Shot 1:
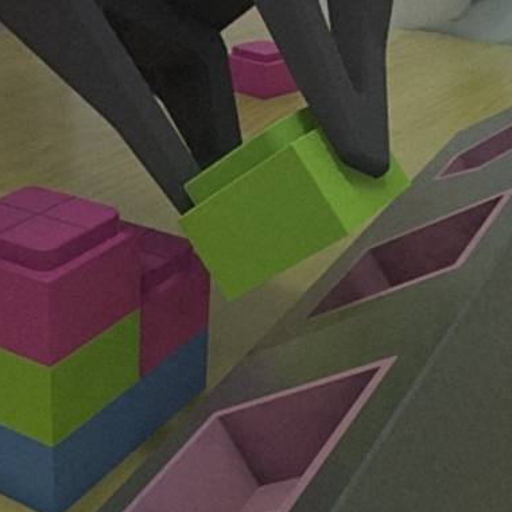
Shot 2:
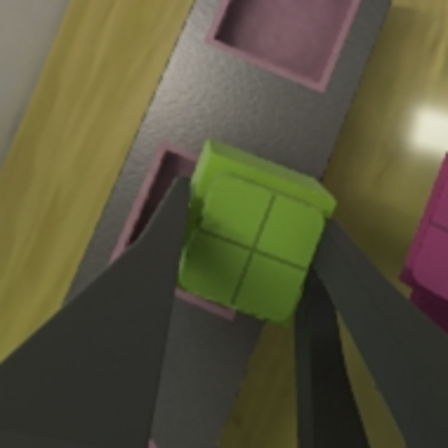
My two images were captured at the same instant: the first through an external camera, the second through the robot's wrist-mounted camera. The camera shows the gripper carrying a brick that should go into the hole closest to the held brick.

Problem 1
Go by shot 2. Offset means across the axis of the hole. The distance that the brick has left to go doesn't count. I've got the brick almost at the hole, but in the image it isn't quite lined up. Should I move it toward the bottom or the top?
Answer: bottom

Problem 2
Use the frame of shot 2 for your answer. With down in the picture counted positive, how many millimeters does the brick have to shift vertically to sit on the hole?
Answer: 7.0 mm

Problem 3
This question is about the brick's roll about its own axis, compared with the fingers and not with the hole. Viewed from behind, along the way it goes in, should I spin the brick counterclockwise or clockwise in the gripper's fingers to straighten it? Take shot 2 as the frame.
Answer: counterclockwise

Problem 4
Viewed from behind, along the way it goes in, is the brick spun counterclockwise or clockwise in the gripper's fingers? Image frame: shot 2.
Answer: clockwise

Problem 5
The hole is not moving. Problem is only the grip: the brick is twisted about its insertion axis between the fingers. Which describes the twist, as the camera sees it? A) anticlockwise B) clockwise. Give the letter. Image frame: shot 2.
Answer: B

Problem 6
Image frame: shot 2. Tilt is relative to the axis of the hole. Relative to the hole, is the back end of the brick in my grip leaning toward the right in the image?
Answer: Yes

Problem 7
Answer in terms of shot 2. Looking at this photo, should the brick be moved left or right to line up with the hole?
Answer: It should be moved left.

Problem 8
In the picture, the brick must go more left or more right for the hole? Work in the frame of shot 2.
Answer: More left

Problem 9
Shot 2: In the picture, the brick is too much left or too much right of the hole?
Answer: Too much right

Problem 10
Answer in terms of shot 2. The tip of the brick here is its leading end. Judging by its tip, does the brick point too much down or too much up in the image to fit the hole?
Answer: up

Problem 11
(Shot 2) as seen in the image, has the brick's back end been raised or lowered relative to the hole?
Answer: it's been lowered.

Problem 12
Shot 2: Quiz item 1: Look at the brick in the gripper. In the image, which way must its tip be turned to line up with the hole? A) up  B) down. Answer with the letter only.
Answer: B
